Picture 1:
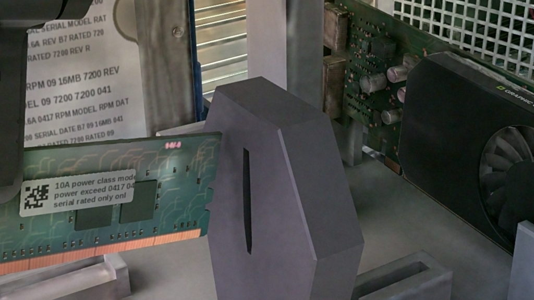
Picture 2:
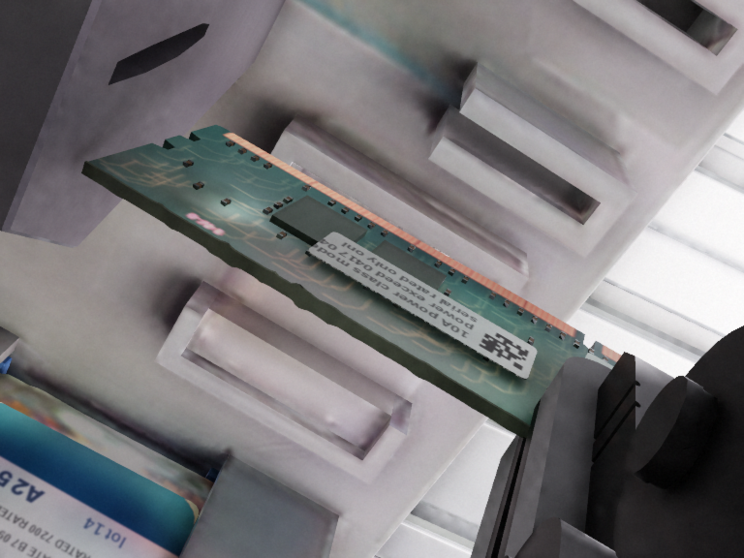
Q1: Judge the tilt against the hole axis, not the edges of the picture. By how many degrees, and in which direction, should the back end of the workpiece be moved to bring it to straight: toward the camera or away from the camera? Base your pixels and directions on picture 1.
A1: 12°, away from the camera
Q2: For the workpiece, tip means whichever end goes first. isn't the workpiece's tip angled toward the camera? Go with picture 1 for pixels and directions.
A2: no
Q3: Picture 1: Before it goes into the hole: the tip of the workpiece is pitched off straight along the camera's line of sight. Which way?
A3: Away from the lens
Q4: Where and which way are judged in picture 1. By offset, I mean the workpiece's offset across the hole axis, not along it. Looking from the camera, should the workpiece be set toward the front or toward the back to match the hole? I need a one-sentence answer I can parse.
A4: It should be set toward the front.
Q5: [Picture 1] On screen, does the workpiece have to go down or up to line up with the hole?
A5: Down
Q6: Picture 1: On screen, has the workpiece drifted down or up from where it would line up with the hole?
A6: Up
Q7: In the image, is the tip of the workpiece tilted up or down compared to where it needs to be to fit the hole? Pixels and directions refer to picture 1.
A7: down
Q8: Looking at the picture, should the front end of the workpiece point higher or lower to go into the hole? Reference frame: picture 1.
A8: higher
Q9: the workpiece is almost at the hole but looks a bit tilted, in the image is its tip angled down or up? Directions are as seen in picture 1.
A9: its tip is angled down.
